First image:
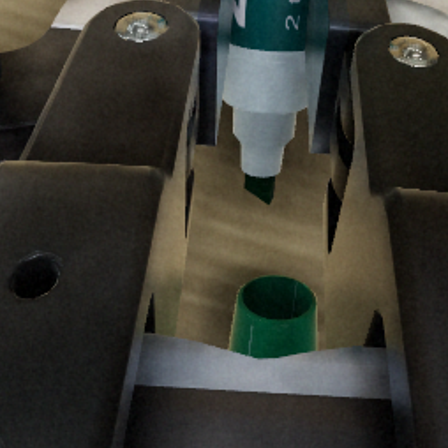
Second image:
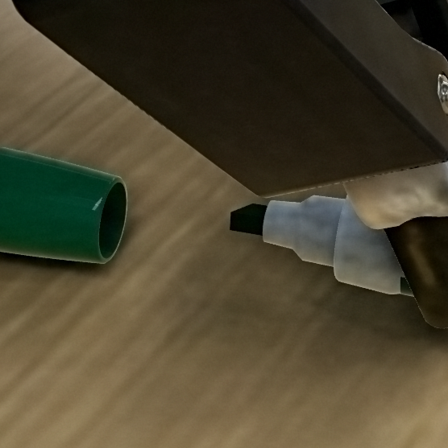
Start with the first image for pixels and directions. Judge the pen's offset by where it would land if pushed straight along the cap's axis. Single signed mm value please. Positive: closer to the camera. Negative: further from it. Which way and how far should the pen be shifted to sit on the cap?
-2.4

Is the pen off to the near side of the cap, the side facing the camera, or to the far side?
near

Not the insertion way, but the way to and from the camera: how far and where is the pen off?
2.4 mm too close to the camera

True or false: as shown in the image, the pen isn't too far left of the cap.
False
